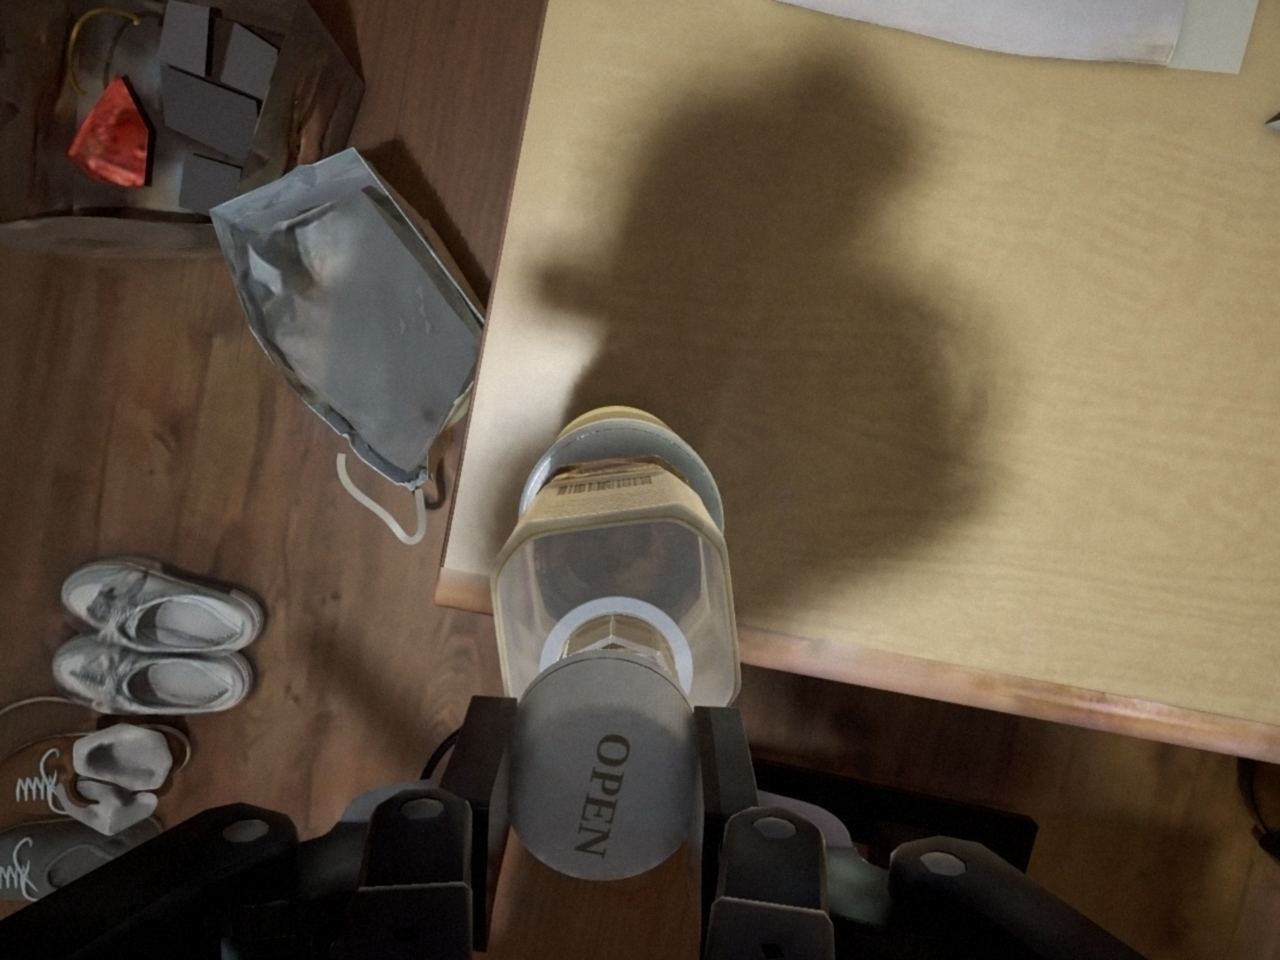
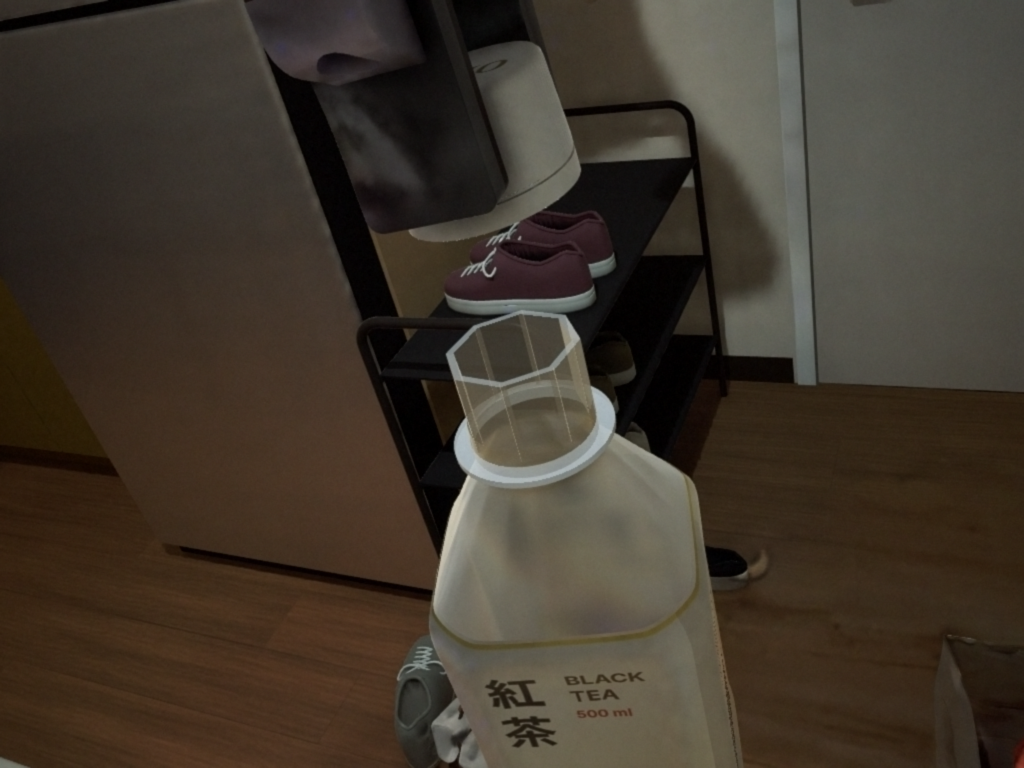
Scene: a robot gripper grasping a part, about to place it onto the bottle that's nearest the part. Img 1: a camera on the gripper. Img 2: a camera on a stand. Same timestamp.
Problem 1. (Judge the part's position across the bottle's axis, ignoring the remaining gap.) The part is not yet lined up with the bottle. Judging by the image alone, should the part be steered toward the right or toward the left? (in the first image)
Toward the right
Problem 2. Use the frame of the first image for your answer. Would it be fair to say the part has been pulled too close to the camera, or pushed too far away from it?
pulled
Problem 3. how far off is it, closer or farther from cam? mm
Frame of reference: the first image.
closer, 3 mm
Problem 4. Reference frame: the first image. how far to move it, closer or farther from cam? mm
farther, 3 mm
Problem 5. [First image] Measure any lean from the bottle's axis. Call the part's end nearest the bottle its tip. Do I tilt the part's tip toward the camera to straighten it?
No.
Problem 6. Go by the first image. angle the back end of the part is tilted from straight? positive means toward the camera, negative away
-6°
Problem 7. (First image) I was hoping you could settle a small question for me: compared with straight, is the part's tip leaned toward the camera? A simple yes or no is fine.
Yes
